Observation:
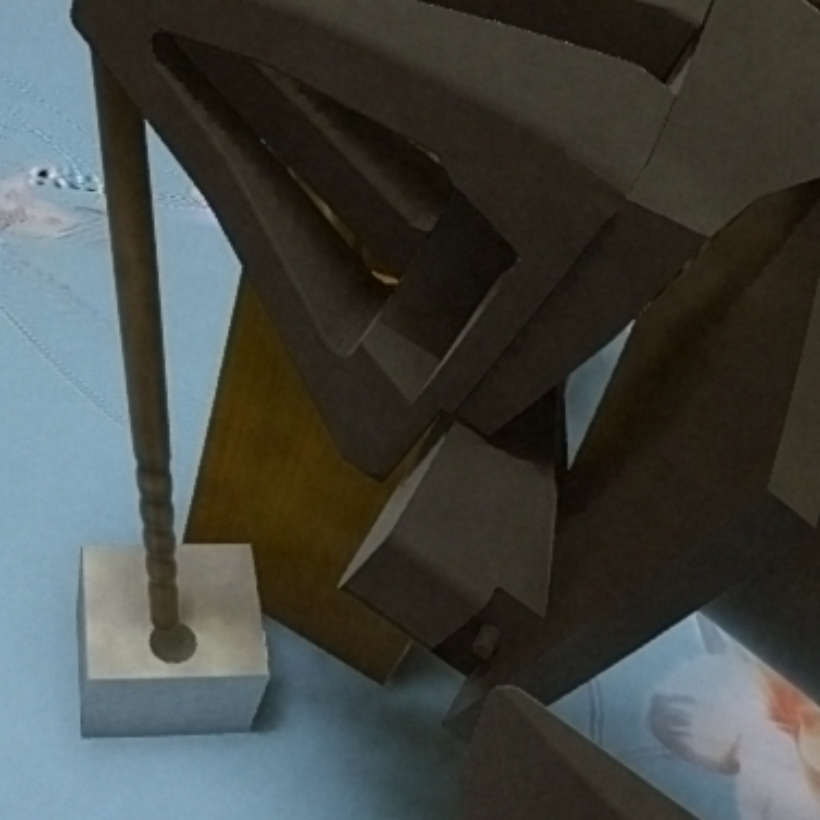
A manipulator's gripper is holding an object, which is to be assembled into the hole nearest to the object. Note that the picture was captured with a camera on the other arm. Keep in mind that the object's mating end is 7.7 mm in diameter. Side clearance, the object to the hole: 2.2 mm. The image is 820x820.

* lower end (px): [165, 619]
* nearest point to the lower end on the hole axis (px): [173, 639]
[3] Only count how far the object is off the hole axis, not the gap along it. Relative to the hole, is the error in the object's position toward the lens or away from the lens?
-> Away from the lens
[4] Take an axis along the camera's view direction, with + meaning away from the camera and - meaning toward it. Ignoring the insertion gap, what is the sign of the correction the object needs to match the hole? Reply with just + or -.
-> -
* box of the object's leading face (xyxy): [150, 606, 180, 632]
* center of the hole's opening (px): [173, 642]
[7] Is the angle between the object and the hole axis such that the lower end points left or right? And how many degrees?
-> right, 8°
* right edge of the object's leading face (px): [180, 621]
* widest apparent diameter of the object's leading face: 31 px
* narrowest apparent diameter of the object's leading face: 26 px
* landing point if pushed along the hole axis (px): [165, 622]
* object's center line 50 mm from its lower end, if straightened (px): [188, 503]
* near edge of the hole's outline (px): [168, 663]
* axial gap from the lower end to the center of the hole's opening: 1.5 mm
